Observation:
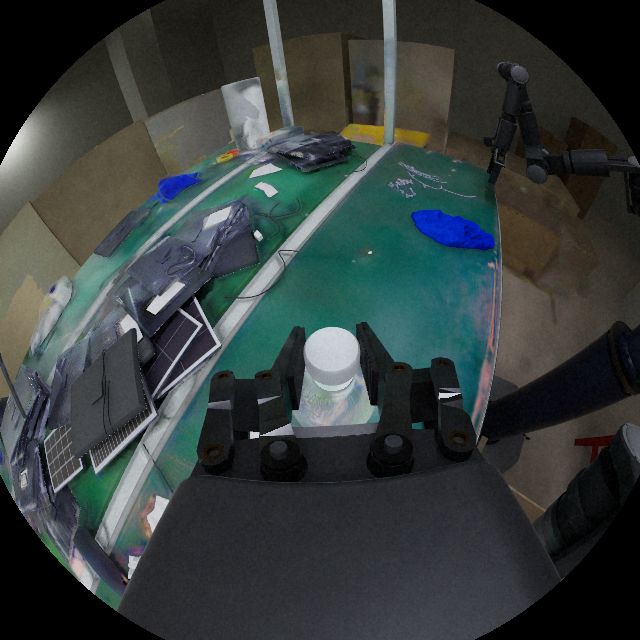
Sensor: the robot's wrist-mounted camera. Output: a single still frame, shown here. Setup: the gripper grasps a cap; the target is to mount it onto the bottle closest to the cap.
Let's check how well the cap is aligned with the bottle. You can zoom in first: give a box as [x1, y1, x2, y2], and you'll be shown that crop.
[290, 320, 390, 420]
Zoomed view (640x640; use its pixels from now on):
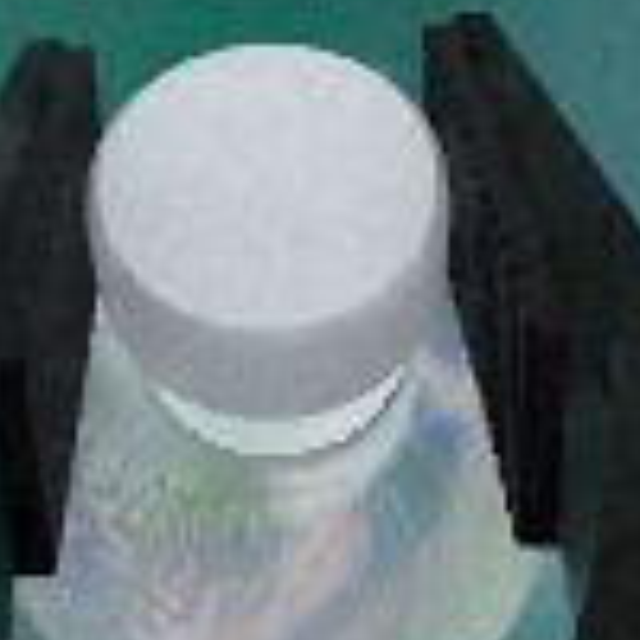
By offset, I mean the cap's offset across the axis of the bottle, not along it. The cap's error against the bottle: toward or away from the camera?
Away
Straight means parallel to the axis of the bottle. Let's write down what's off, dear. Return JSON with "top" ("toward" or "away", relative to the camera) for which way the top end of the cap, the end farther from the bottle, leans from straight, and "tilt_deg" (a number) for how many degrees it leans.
{"top": "away", "tilt_deg": 9}
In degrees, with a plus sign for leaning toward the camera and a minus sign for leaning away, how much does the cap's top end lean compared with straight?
-9°
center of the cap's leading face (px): (271, 267)
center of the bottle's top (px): (275, 325)
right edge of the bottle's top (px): (410, 310)
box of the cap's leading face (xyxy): [100, 126, 443, 424]
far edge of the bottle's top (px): (263, 201)
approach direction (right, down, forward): [0.08, 0.51, 0.86]
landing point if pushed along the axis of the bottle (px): (276, 311)
